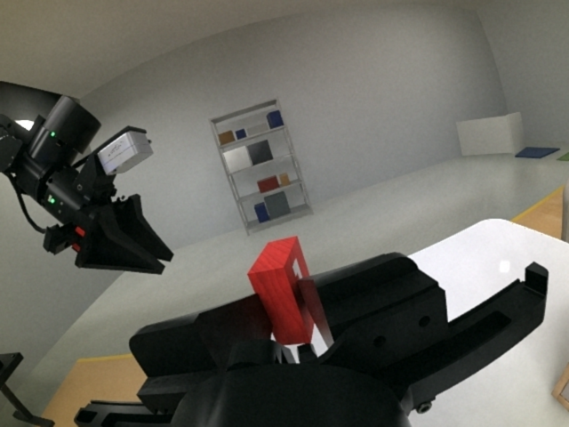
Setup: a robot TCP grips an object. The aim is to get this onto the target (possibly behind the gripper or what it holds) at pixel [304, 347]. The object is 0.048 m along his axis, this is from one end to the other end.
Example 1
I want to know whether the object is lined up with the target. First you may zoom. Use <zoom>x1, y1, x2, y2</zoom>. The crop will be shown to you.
<zoom>250, 270, 360, 380</zoom>
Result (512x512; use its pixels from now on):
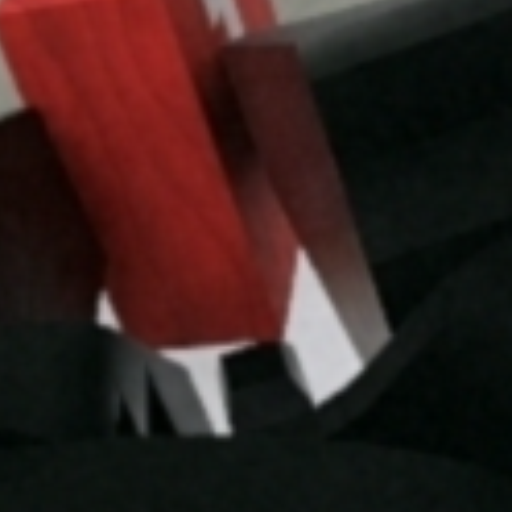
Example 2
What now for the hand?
Turn the object 13.4° counterclockwise, as seen from its rear end. Shift the object 2.9 mm left. Then guide it straight on.
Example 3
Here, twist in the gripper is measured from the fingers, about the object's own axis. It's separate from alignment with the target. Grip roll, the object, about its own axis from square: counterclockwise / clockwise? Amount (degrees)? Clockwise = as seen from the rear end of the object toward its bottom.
Clockwise, 14.2°
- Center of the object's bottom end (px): [232, 243]
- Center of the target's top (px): [254, 362]
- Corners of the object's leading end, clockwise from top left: [190, 164], [317, 144], [285, 340], [131, 355]
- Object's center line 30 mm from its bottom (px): [162, 51]
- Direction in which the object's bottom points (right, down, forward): [0.30, 0.93, 0.21]
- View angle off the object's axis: 54.2°
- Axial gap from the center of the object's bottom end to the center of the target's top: 21.6 mm
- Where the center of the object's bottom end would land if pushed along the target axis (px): [273, 355]
